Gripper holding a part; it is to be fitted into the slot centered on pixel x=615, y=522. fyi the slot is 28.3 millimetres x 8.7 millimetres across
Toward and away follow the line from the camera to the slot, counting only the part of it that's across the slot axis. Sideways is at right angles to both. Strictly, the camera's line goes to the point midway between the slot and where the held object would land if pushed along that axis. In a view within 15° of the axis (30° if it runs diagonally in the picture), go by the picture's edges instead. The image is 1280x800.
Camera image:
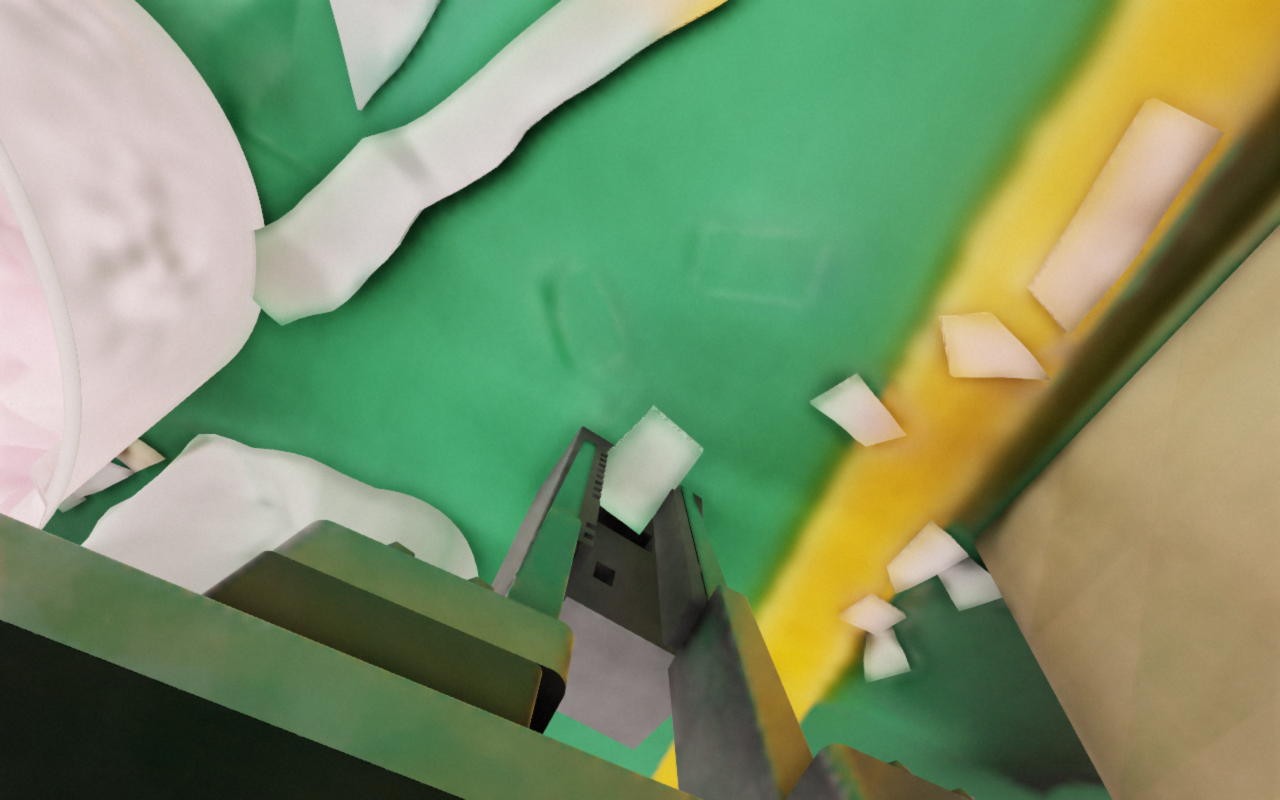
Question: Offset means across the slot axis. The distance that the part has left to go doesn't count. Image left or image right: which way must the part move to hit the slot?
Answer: Image right

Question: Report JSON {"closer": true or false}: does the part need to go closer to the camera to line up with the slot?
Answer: {"closer": false}

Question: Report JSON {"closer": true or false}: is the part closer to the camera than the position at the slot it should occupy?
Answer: {"closer": true}

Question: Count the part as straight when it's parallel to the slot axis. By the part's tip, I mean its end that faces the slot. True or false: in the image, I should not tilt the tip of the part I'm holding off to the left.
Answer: True

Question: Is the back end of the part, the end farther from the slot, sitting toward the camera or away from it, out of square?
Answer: Toward the camera

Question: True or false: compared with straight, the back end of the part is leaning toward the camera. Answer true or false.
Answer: true

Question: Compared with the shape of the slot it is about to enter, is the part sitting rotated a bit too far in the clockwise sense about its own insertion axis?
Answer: Yes

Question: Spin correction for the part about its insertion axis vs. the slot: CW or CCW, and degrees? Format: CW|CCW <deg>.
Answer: CCW 8

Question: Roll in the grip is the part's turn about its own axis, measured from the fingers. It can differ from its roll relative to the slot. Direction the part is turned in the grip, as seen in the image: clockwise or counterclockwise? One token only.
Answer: clockwise

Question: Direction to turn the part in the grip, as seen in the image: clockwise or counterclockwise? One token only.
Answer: counterclockwise
